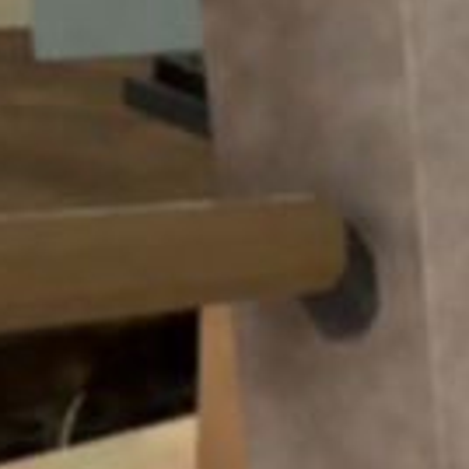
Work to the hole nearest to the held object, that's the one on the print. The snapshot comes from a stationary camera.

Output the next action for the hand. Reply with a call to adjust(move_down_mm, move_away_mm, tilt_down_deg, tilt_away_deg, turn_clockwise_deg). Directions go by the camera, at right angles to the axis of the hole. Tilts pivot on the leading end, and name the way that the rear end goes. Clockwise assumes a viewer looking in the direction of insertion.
adjust(3.7, 3.8, 4, 0, 0)
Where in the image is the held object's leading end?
(317, 242)
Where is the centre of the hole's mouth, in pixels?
(336, 280)
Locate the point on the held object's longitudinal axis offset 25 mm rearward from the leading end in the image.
(41, 269)
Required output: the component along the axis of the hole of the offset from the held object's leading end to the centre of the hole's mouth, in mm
3.9 mm
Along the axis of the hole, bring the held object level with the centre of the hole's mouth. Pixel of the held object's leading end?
(352, 236)
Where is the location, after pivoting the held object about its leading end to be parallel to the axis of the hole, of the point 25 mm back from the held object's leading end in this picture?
(45, 290)
